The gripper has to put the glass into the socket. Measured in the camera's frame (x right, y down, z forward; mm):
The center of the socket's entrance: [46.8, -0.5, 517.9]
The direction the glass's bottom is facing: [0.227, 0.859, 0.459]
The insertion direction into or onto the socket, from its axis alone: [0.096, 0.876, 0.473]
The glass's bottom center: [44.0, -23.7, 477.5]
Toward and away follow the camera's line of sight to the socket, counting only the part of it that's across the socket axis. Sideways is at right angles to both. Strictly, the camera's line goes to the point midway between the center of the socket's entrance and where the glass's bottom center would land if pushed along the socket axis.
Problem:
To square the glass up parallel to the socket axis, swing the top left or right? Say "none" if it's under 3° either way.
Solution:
right
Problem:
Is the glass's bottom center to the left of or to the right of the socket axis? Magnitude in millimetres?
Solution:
2.3 mm right
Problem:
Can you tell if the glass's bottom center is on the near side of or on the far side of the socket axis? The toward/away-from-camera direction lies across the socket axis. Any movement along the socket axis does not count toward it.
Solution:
near side
